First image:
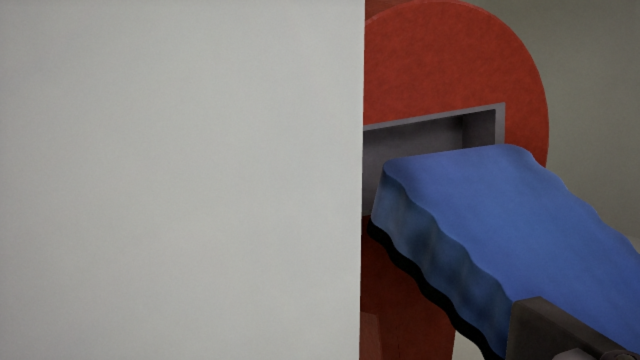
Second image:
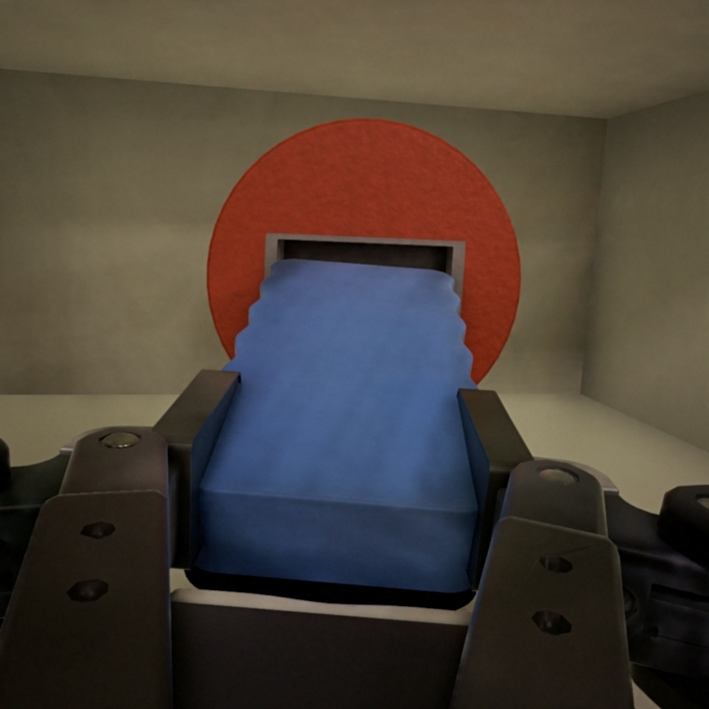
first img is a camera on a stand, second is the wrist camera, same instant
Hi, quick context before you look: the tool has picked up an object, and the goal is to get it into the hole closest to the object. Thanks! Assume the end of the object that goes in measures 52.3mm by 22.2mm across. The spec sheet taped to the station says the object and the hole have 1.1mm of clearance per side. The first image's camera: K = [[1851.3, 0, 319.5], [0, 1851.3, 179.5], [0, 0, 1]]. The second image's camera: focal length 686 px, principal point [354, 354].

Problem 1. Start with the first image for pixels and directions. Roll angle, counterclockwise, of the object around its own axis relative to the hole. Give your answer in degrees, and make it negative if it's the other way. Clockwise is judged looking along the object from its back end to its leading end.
-2

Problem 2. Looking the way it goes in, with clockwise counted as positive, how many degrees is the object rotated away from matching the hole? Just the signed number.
+2

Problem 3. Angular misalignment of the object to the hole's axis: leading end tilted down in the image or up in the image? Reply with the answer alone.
Up

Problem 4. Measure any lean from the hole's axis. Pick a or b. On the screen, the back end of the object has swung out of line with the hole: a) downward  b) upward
a

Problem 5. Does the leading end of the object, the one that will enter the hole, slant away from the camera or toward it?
toward

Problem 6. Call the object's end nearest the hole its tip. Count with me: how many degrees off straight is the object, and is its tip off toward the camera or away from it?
7 degrees, toward the camera.
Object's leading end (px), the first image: [437, 181]
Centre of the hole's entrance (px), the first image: [421, 160]
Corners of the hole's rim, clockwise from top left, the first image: [345, 133], [495, 108], [493, 185], [345, 214]
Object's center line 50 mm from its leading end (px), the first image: [533, 275]
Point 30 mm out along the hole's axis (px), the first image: [481, 184]
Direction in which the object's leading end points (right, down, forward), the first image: [-0.49, -0.52, 0.70]
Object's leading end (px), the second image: [359, 298]
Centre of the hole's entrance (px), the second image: [362, 282]
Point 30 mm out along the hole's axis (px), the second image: [361, 289]
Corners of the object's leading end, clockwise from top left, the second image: [285, 257], [439, 269], [430, 337], [283, 326]
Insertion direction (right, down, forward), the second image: [0.02, -0.17, 0.99]
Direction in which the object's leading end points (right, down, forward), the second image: [0.05, -0.46, 0.89]
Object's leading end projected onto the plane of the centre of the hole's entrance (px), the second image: [359, 295]
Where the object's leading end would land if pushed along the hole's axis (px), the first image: [419, 174]
